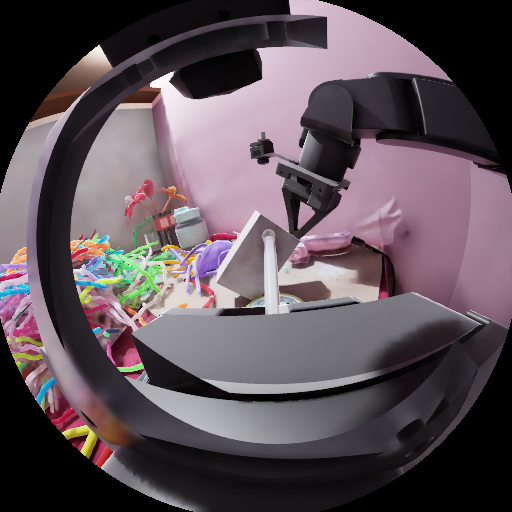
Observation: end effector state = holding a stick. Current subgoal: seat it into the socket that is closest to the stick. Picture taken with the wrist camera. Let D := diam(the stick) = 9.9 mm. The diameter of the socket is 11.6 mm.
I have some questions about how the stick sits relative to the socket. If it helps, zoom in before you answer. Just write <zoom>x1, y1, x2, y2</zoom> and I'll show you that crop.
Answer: <zoom>230, 200, 330, 300</zoom>
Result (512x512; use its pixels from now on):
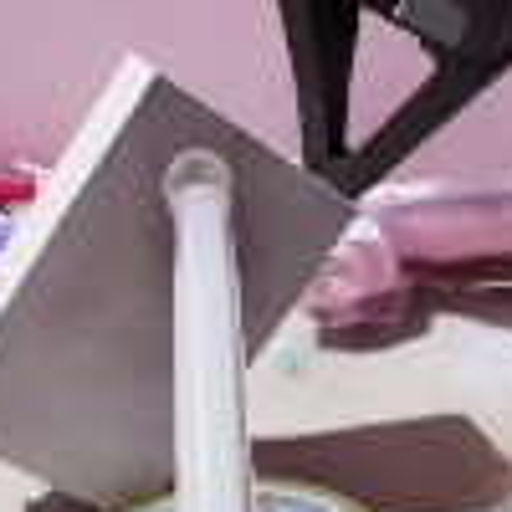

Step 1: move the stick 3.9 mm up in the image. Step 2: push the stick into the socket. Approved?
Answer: No. Swing the stick's back end 8.8 degrees right and 25.1 degrees up in the image, pivoting on its leading end. Then make that move, and push it straight in.
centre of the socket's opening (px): (197, 181)
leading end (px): (201, 206)
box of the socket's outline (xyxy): [164, 148, 229, 212]
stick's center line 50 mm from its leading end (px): (213, 443)
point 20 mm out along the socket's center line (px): (224, 211)
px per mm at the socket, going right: 5.6

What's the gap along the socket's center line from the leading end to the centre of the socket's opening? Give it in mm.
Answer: Hard to tell from this far: probably 0 to 11 mm. A closer look would settle it.
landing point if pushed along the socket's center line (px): (198, 202)
